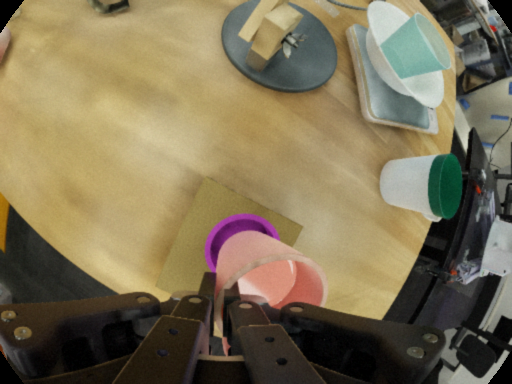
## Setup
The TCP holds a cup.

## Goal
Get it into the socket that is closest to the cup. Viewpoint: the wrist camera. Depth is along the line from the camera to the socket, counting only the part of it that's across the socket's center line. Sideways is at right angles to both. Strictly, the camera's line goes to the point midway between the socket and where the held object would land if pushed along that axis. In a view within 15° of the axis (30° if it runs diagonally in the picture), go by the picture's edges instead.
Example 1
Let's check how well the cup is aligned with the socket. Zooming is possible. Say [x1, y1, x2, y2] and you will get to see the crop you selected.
[170, 190, 310, 330]
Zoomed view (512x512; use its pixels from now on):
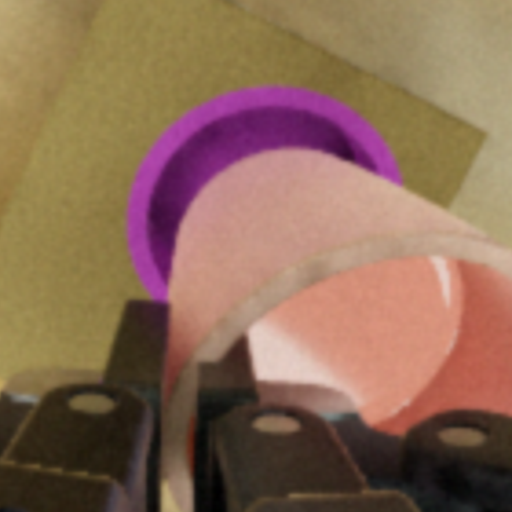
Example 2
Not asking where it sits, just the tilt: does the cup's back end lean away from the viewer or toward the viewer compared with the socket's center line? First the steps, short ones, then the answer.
If it were straight, the cup would be seen about 25° from end-on
It's seen about 28° from end-on
Its back end leans 28 - 25 = 3° away from the viewer, so its leading end points toward the viewer
=> Away
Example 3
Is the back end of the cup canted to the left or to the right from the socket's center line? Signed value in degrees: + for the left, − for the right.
-2
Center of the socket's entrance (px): (270, 225)
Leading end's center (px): (283, 248)
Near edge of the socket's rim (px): (220, 117)
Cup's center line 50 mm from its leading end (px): (353, 373)
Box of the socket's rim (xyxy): [147, 106, 387, 331]
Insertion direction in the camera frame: [-0.22, -0.08, 0.97]
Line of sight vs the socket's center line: 23°
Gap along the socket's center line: 15.8 mm
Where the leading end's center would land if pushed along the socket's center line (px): (271, 223)
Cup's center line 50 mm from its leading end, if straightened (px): (340, 365)
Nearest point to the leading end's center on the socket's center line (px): (281, 250)
